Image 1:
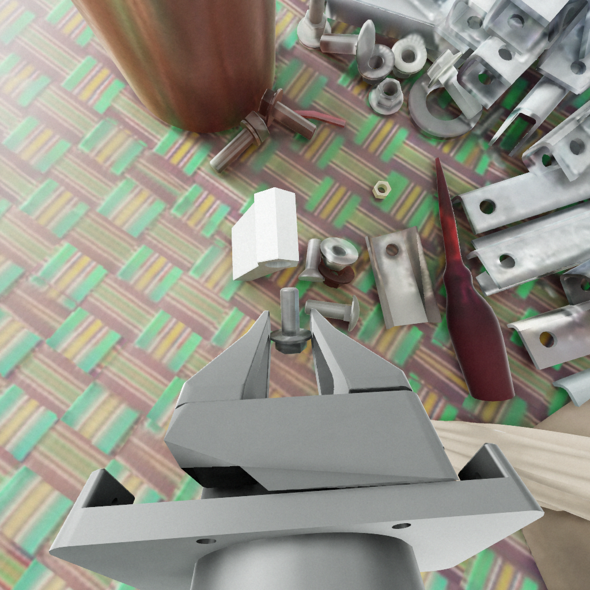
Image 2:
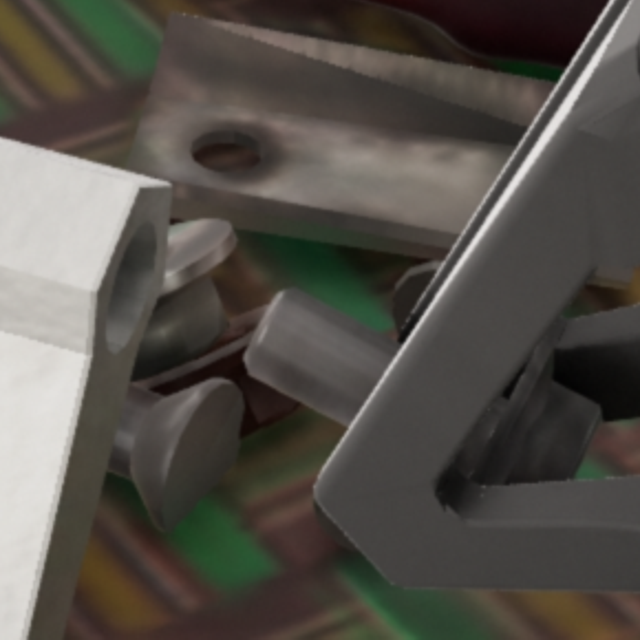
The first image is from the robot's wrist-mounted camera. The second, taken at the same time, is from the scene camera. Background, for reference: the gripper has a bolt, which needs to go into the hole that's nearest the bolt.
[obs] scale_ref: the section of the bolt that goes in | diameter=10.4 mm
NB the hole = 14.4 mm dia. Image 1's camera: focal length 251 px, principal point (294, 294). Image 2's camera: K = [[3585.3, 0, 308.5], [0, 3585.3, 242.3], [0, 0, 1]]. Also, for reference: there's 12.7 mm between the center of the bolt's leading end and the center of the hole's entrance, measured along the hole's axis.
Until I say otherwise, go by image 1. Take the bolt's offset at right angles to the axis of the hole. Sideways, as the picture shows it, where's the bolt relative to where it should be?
Too far right

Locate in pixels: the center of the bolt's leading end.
(289, 288)

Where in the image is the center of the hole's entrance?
(278, 264)

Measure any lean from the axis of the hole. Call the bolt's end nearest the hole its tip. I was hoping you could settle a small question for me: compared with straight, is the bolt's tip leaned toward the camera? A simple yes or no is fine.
Yes

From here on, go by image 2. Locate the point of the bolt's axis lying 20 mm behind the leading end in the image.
(430, 415)

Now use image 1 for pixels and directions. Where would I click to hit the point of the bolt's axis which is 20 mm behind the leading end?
(290, 322)

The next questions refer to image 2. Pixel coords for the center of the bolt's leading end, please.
(261, 325)

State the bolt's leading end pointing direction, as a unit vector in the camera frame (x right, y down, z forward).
[-0.88, -0.47, 0.07]

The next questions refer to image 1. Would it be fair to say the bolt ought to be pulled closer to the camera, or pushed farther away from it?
pulled

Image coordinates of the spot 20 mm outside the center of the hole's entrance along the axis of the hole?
(280, 301)

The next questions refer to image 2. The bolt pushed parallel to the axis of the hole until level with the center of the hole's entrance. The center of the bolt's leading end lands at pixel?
(148, 294)

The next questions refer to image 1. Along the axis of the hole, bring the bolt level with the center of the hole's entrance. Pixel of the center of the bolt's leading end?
(288, 266)

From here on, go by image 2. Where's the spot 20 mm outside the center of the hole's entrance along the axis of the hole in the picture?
(314, 337)

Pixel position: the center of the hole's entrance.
(131, 287)

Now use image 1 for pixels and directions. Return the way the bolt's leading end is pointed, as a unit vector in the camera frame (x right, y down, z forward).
[-0.03, -0.99, -0.15]

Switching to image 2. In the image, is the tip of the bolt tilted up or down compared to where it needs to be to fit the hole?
up

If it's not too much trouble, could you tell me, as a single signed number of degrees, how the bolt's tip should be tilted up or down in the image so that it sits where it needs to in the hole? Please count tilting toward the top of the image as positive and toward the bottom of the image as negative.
-12°
